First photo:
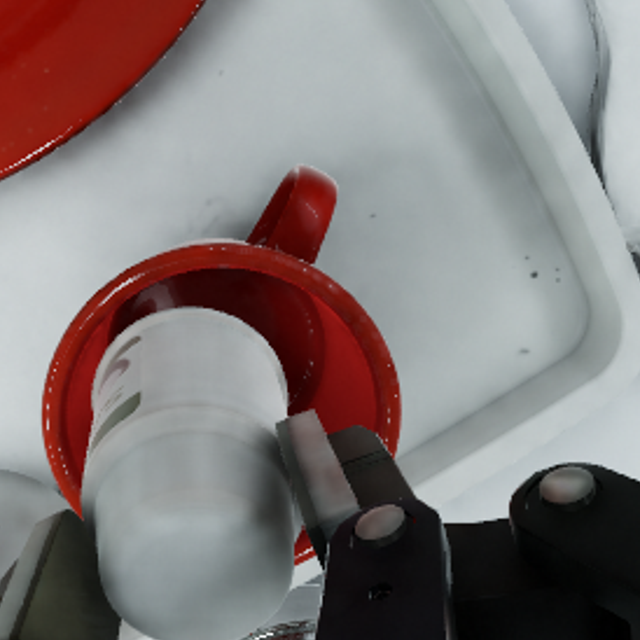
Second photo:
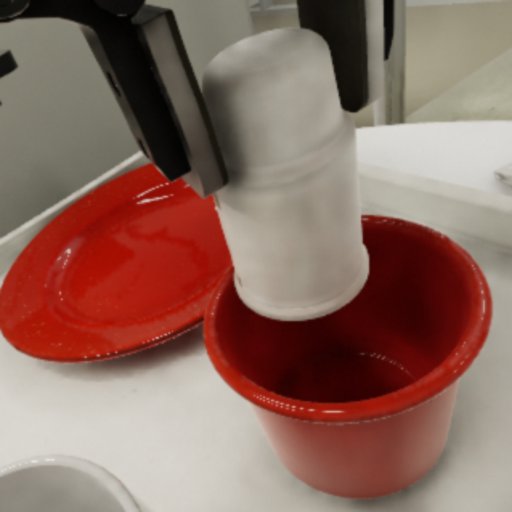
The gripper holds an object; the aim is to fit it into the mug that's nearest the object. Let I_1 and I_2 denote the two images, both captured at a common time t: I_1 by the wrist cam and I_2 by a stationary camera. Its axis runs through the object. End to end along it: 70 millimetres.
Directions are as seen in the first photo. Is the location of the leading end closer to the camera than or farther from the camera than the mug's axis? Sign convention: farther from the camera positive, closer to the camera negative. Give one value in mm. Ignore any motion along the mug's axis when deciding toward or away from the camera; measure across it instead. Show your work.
The first photo: leading end at [190, 399], mug at [222, 431]
The second photo: leading end at [299, 270], mug at [330, 295]
Let g be the gap along the axis, d the offset away from the first photo's camera, and s the offset to the right in the first photo
s ≈ -7.8 mm
In the first photo it looks -8.1 mm out along the axis: 0.36 g + 0.93 d + 0.06 s = -8.1
In the second photo it looks 10.4 mm out along the axis: 0.71 g - 0.7 d + 0.09 s = 10.4
Solving: g = 5.5 mm, d = -10.3 mm
So: -10.3
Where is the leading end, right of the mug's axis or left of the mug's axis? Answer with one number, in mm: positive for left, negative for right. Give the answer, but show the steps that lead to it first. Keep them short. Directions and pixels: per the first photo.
Leading end at [190, 399], mug at [222, 431]
Gap along the axis ≈ 5.5 mm
Pushed straight in, it lands at [190, 391]
Its miss has a component of 31.9 px left
Scale that way ≈ 4.09 px/mm
Offset = 31.9 / 4.09 = 7.8 mm
So: 7.8
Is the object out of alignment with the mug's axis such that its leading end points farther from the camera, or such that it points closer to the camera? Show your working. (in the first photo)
If it were straight, the object would be seen about 18° from end-on
It's seen about 23° from end-on
Its rear end leans 23 - 18 = 5° farther from the camera, so its leading end points closer to the camera
So: Closer
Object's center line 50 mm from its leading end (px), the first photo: [194, 514]
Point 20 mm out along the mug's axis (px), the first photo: [225, 463]
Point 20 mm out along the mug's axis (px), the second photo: [322, 249]
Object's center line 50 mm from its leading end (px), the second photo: [274, 134]
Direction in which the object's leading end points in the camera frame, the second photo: [0.27, 0.61, 0.74]
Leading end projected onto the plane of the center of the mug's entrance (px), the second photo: [301, 282]
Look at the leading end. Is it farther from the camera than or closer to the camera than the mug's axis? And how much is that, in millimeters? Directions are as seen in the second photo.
Farther, 9.7 mm
